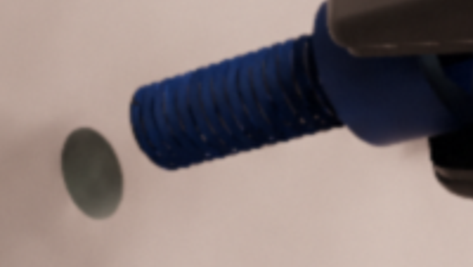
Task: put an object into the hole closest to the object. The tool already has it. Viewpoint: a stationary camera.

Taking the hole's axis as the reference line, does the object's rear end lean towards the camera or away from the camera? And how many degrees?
1° away
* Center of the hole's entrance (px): (93,173)
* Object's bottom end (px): (155,128)
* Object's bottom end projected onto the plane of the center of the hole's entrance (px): (82,147)
